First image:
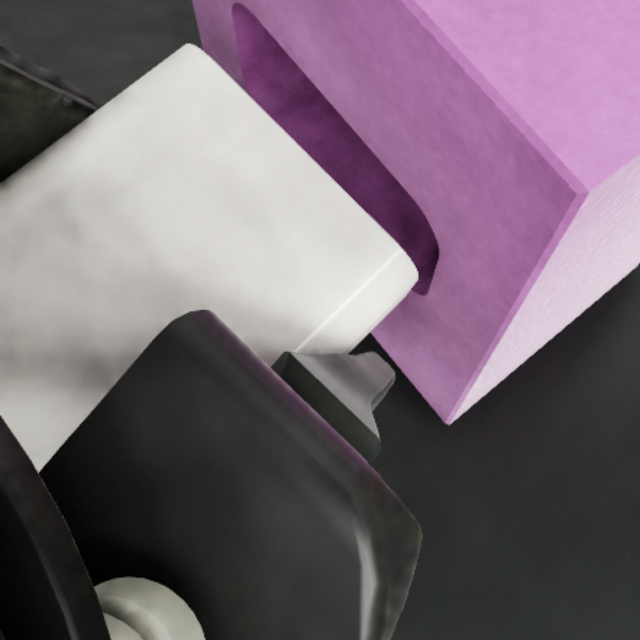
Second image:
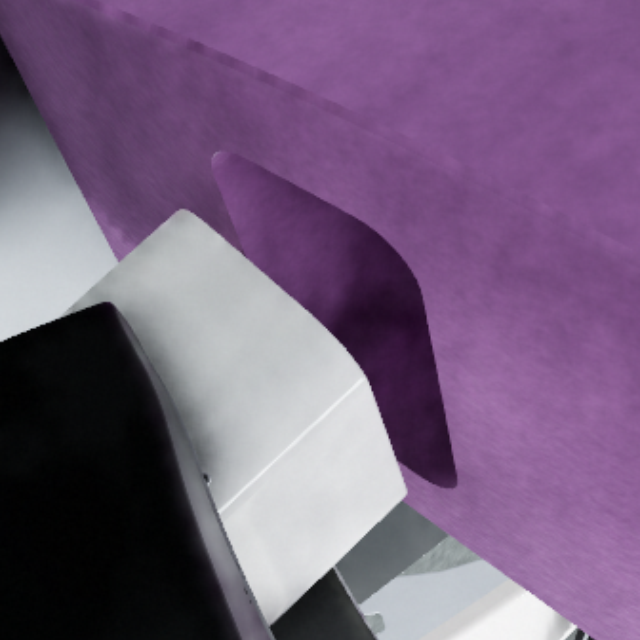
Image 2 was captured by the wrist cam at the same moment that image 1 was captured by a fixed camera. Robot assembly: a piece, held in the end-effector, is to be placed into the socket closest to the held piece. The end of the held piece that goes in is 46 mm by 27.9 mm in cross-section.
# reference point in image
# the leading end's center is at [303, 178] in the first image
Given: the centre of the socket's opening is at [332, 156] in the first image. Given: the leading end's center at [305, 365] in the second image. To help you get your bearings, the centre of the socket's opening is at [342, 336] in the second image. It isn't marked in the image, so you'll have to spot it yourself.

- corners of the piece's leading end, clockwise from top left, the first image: [182, 27], [426, 270], [401, 301], [200, 101]
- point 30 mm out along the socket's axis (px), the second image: [147, 525]
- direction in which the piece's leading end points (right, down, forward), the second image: [0.71, -0.69, 0.16]
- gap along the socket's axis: 5.3 mm
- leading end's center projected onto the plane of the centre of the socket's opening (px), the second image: [338, 334]
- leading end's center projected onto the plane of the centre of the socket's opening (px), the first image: [332, 159]

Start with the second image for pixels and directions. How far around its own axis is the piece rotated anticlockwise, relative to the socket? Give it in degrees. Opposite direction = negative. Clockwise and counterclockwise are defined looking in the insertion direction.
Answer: -9

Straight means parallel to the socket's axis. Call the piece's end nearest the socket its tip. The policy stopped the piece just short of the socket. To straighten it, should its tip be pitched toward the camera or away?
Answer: Its tip should be pitched away from the camera.

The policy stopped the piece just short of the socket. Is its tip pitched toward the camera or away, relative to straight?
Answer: Its tip is pitched toward the camera.

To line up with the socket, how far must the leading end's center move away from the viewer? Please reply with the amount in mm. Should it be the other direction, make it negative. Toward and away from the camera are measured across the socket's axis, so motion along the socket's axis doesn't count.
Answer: -0.5

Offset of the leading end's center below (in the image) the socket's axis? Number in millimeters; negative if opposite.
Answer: -0.5

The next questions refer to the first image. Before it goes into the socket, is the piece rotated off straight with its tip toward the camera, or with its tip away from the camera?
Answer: It's rotated with its tip toward the camera.
